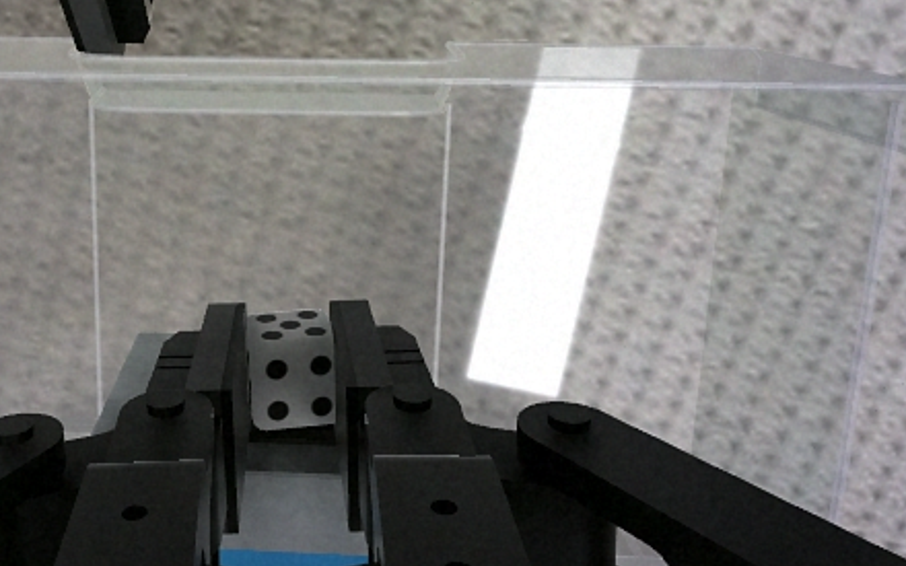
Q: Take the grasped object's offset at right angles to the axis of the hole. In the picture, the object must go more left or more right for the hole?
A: More right

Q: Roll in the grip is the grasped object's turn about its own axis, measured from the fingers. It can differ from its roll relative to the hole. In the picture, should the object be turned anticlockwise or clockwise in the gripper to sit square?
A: clockwise

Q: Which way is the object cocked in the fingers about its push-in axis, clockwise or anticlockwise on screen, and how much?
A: anticlockwise, 9.0°

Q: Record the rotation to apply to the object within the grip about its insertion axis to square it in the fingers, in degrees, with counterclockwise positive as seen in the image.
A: -9.0°

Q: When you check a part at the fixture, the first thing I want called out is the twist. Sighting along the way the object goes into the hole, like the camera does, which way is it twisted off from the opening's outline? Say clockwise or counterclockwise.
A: counterclockwise

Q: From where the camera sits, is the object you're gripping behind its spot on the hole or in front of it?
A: In front

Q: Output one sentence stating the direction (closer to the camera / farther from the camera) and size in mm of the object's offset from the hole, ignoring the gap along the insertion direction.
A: The object is 7.7 mm closer to the camera.

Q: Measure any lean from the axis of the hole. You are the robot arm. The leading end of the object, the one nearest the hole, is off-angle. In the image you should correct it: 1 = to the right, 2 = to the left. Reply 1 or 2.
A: 2
